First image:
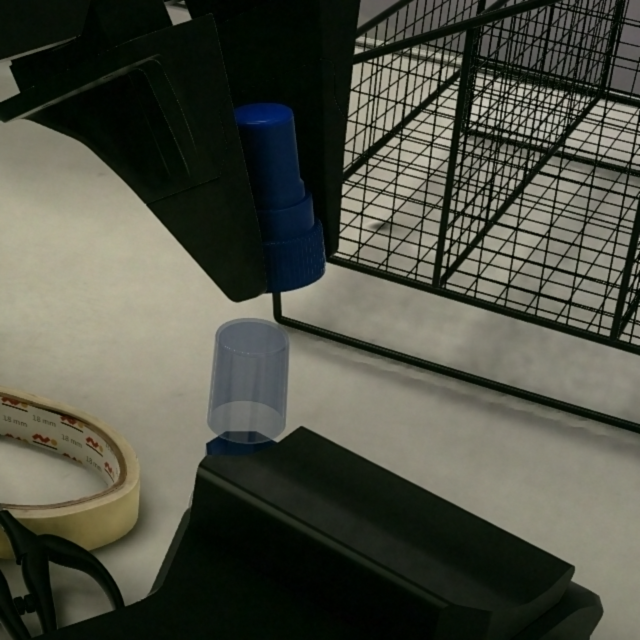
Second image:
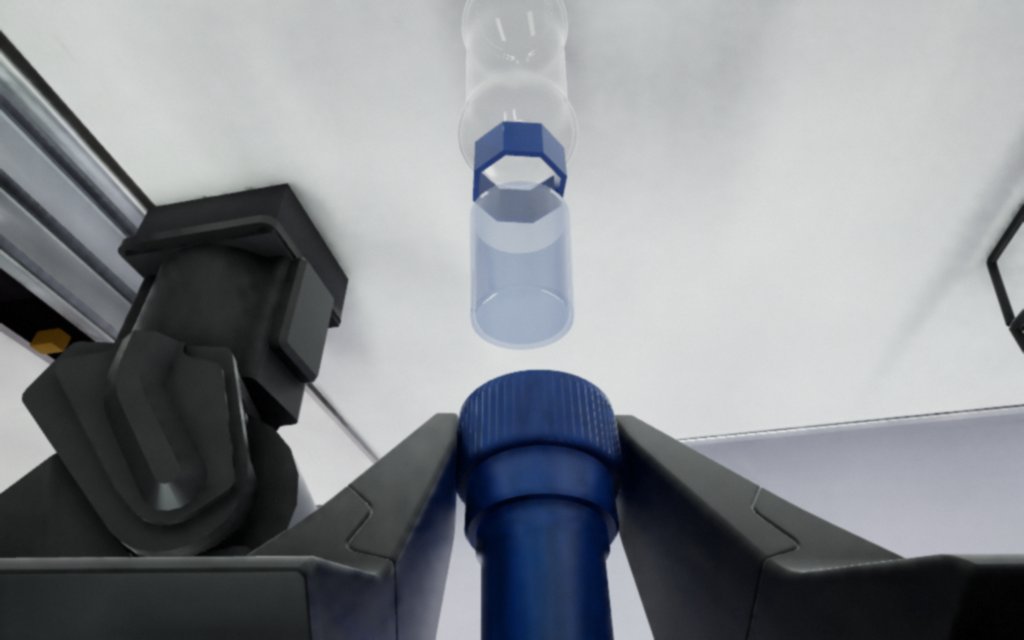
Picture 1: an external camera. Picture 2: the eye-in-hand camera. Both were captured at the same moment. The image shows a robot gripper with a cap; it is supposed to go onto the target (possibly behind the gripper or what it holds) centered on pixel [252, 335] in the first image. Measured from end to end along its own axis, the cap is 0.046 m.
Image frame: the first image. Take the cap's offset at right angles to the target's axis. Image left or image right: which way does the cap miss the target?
Image right
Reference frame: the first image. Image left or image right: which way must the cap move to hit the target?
Image left
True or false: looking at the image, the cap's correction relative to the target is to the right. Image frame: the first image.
False
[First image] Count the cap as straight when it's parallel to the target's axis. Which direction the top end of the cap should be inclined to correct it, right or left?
It should be inclined to the right.
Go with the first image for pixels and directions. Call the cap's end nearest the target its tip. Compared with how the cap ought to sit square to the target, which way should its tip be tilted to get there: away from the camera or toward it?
Away from the camera
